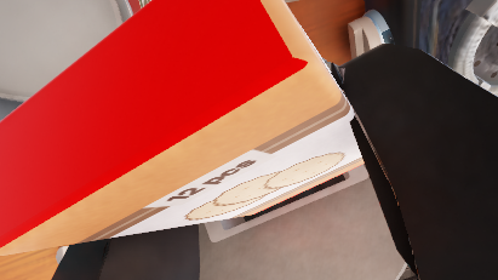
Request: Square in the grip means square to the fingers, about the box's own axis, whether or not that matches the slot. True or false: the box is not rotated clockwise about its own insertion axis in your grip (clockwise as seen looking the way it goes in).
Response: True
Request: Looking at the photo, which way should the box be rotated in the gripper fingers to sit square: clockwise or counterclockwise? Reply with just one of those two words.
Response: clockwise
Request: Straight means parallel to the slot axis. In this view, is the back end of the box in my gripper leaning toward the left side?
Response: Yes
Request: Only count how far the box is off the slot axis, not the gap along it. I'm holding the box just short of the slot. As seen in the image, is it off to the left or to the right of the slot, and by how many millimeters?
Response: To the right, 10.6 mm
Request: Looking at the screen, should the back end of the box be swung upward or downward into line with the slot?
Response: upward
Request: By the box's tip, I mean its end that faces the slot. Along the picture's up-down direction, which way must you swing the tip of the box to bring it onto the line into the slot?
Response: Downward
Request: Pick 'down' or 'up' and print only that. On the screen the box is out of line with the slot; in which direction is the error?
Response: up
